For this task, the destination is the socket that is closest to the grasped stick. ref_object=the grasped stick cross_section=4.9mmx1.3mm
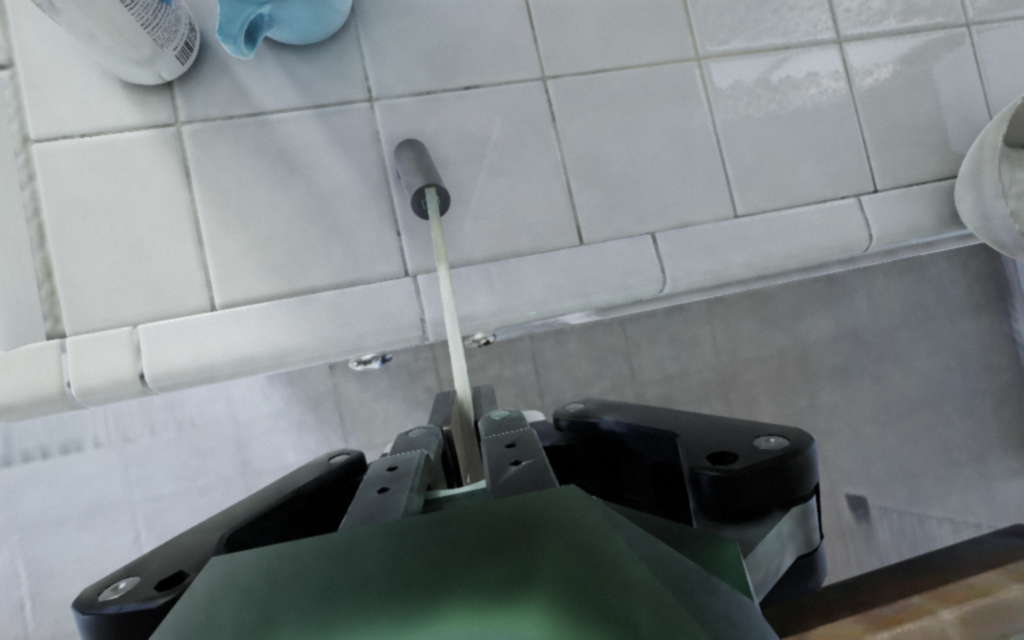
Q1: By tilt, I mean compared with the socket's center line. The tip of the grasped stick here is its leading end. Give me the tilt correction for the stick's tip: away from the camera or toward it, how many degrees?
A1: Away from the camera, 6°

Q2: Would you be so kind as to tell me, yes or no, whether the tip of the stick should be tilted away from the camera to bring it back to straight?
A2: Yes

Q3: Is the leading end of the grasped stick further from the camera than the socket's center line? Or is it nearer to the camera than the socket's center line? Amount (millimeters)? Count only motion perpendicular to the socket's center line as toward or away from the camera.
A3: nearer, 9.0 mm

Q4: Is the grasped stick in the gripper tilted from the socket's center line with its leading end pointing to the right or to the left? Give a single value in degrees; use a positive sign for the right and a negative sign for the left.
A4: 8

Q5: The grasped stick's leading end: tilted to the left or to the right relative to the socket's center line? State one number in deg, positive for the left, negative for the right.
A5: -8

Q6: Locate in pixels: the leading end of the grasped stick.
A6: (430, 189)

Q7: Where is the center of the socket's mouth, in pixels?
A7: (430, 202)

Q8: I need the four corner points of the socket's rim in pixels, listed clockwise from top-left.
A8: (422, 201), (437, 196), (439, 203), (424, 208)

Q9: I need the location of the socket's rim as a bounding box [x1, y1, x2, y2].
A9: [422, 196, 439, 208]

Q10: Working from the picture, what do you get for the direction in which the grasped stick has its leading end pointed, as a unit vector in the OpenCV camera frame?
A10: [-0.19, -0.72, 0.66]

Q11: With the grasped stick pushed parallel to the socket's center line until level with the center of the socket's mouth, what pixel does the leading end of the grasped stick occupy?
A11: (428, 185)
